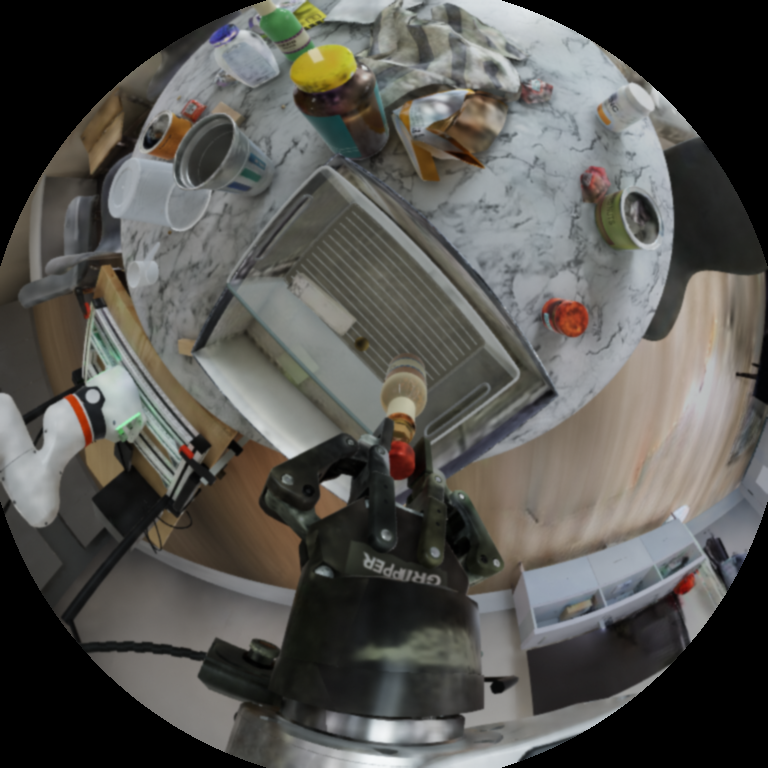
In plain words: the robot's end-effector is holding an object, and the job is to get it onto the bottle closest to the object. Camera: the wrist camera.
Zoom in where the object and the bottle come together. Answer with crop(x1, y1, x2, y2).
crop(350, 390, 450, 490)
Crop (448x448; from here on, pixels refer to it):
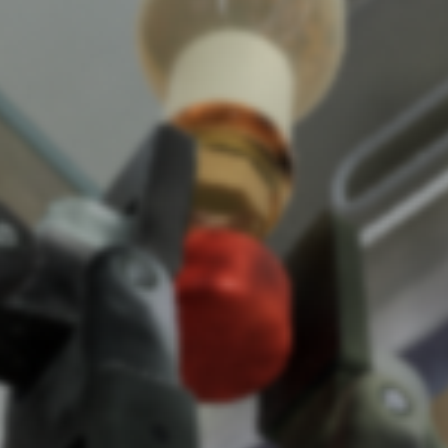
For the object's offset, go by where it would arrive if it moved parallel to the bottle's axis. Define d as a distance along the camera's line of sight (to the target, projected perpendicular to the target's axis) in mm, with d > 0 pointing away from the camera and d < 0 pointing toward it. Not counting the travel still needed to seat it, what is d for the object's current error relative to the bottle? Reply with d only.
3
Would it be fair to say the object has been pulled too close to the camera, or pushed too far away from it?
pushed
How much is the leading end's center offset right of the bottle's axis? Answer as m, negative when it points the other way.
0.002
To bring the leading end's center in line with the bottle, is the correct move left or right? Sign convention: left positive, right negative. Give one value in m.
0.002
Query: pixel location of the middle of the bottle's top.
(209, 230)
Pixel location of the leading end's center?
(212, 292)
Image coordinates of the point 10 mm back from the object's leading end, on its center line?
(208, 332)
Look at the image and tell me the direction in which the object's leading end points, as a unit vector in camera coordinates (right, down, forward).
[0.10, -0.39, 0.92]
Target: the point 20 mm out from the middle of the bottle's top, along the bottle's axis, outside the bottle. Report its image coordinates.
(198, 302)
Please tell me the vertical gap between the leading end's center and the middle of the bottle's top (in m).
0.012 m
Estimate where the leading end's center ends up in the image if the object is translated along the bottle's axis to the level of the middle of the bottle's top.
(218, 249)
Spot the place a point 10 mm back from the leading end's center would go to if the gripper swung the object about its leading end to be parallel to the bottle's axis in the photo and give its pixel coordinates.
(207, 330)
